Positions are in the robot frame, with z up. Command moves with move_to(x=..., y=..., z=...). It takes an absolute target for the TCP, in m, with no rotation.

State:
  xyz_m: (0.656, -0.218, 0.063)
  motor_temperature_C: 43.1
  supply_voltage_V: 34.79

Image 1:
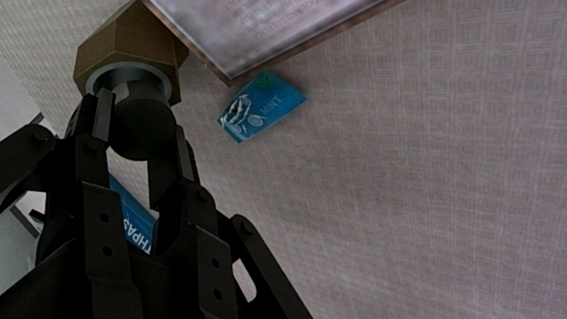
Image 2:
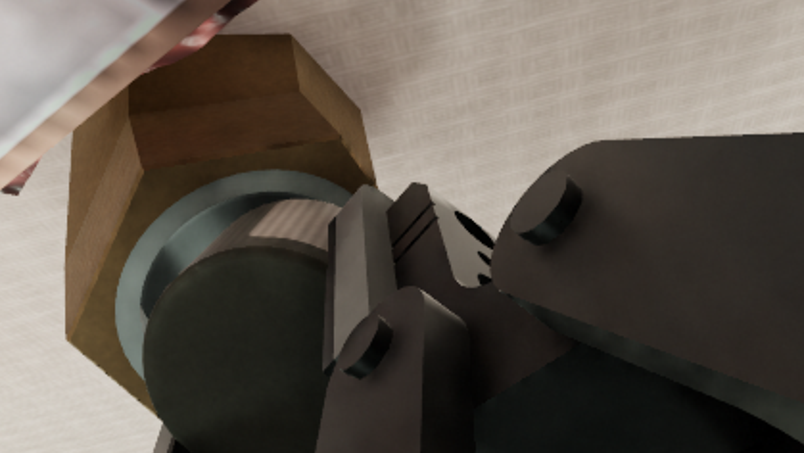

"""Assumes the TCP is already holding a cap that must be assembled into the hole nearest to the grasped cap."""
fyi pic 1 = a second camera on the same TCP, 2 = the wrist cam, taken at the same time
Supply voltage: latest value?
34.79 V
